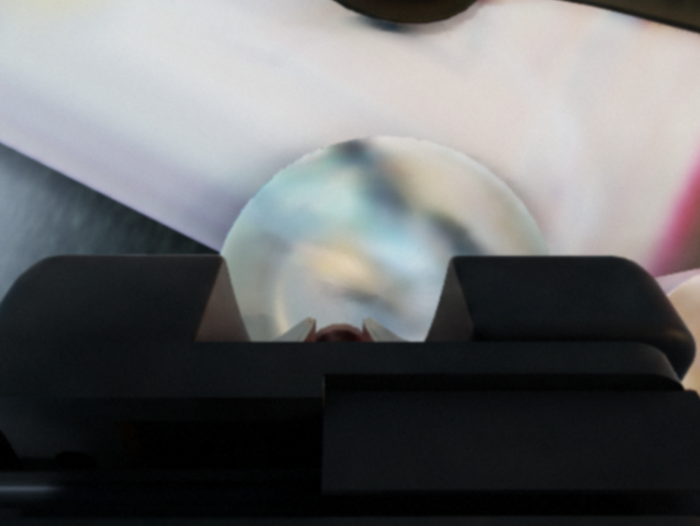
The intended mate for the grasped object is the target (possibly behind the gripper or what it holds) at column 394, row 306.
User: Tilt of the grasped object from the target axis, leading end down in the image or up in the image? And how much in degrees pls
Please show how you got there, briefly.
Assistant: Leading end at (338, 356)
10 mm back along its center line: (342, 365)
If it were straight, that would be at (343, 366)
The difference has a component of 1.4 px up in the image
At about 3.51 px/mm, that's 1.4 / 3.51 = 0.4 mm
Its tail end leans asin(0.4 / 10) = 2° that way, so its leading end points down in the image
Answer: Down, 2°
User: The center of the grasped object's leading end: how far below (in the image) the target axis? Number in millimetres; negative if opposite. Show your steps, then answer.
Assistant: Leading end at (338, 356), target at (394, 306)
Gap along the axis ≈ 7.3 mm
Pushed straight in, it lands at (335, 350)
Its miss has a component of 41.9 px down in the image
Scale that way ≈ 3.12 px/mm
Offset = 41.9 / 3.12 = 13.4 mm
Answer: 13.4
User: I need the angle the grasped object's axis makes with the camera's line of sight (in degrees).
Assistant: 15°
